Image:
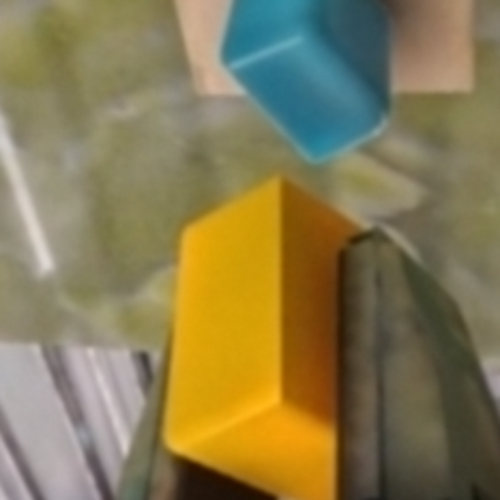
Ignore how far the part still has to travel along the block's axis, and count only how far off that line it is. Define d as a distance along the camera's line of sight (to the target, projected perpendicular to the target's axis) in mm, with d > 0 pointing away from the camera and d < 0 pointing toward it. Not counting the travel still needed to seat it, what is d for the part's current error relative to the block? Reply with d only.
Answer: 1

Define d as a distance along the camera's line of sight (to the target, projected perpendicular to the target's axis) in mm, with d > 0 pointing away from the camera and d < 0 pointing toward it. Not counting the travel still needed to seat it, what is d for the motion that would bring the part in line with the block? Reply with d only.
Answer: -1

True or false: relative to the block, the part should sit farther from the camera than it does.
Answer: False

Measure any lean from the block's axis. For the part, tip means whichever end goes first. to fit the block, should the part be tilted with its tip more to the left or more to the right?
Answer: right

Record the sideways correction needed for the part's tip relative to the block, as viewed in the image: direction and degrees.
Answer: Right, 6.3°

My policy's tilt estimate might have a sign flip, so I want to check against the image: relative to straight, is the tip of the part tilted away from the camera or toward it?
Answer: The tip is tilted toward the camera.

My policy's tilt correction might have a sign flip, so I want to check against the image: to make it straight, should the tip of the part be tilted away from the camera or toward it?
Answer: The tip should be tilted away from the camera.

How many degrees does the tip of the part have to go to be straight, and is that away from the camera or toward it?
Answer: 2.4°, away from the camera

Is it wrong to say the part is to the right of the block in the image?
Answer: No

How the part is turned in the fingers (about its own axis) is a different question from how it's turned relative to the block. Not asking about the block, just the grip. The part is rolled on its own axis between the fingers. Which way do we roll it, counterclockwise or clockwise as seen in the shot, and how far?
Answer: Clockwise, 6.2°

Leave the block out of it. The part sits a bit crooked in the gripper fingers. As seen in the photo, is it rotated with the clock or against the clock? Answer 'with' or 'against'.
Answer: against
